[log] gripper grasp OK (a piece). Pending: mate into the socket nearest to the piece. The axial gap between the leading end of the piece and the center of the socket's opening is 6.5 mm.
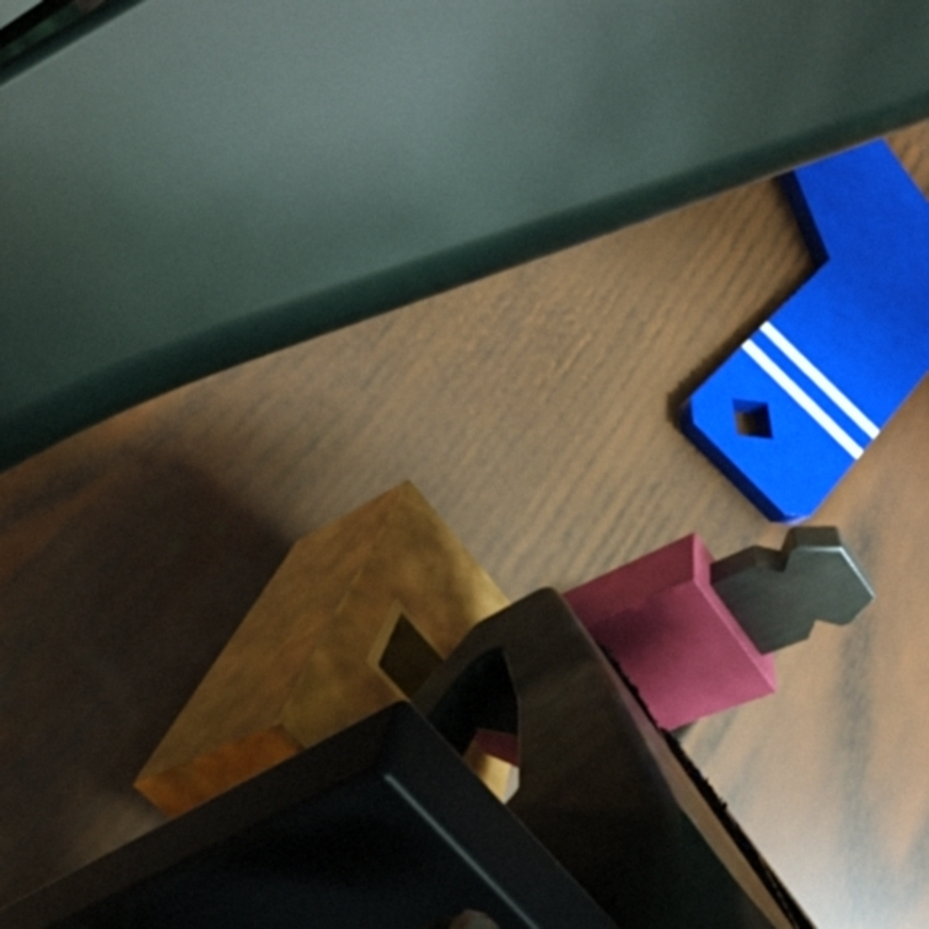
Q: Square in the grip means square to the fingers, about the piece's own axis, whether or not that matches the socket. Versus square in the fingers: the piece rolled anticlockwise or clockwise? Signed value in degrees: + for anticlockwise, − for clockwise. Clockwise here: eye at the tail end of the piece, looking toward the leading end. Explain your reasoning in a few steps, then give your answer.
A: Across its leading end, its midline runs from (459, 690) to (500, 737)
Square in the fingers, that would run from (459, 691) to (500, 737)
So it's rolled about 1° clockwise
So: -1
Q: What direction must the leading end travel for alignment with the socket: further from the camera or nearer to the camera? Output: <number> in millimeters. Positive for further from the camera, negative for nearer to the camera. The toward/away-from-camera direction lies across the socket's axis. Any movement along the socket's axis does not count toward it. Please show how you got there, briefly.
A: Leading end at (480, 714), socket at (430, 683)
Gap along the axis ≈ 6.5 mm
Pushed straight in, it lands at (447, 726)
Its miss has a component of 2.2 px further from the camera
Scale that way ≈ 3.77 px/mm
Offset = 2.2 / 3.77 = 0.6 mm
So: -0.6
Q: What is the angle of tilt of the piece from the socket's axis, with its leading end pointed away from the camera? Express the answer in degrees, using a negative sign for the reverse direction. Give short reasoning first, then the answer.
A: If it were straight, the piece would be seen about 56° from end-on
It's seen about 56° from end-on
Its tail end leans 56 - 56 = 0°
So: 0
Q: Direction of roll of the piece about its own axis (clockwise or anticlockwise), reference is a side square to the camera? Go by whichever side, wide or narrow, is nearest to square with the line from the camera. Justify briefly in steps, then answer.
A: Across its leading end, its midline runs from (459, 690) to (500, 737)
Square to the camera, that would run from (467, 681) to (492, 747)
So it's rolled about 34° anticlockwise
So: Anticlockwise
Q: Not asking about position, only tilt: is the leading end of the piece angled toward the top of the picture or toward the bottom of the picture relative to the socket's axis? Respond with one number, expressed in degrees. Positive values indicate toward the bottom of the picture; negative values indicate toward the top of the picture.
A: 2
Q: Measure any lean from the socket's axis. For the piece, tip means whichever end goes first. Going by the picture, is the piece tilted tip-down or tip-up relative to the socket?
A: tip-down
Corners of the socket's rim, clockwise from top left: (401, 611), (478, 699), (461, 756), (377, 665)
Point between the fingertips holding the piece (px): (560, 662)
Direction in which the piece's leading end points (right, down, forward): [-0.76, 0.45, 0.46]
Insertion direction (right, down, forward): [-0.77, 0.42, 0.47]
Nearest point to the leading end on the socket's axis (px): (462, 670)
